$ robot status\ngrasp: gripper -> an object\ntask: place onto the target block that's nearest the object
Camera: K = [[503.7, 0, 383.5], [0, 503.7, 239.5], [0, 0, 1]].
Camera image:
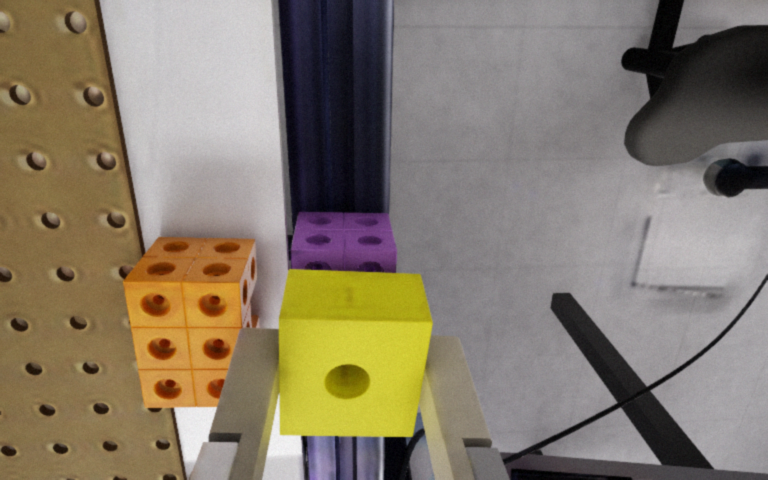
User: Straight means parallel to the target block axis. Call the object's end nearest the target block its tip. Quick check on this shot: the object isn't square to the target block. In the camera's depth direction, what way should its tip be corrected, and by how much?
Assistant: Away from the camera, 3.1°
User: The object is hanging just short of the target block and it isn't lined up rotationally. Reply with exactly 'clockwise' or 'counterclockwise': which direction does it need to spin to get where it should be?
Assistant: counterclockwise
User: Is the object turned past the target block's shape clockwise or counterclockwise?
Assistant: clockwise
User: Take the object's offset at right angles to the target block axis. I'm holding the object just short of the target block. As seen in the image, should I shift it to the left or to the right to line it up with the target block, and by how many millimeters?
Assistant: To the left, 3.1 mm
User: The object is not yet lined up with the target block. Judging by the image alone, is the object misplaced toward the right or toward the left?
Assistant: Toward the right
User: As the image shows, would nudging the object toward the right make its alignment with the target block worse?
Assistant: Yes
